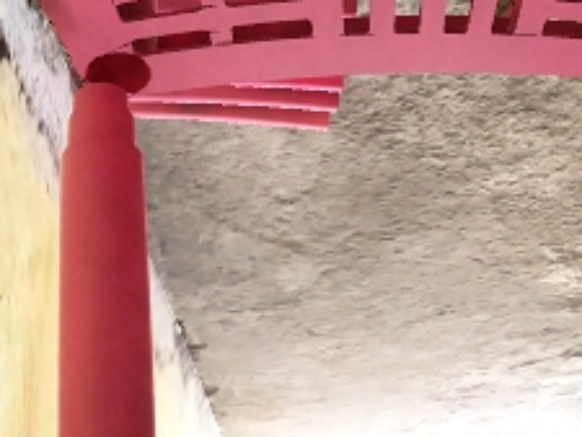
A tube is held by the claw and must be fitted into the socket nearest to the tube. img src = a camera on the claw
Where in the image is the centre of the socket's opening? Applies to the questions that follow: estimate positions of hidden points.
(118, 74)

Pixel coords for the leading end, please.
(100, 101)

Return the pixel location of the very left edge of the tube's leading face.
(72, 101)

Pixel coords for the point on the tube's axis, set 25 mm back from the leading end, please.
(101, 162)

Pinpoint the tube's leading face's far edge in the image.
(100, 118)

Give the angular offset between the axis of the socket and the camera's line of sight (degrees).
47

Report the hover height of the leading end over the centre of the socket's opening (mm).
10.7

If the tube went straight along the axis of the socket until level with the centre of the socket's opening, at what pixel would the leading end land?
(102, 77)
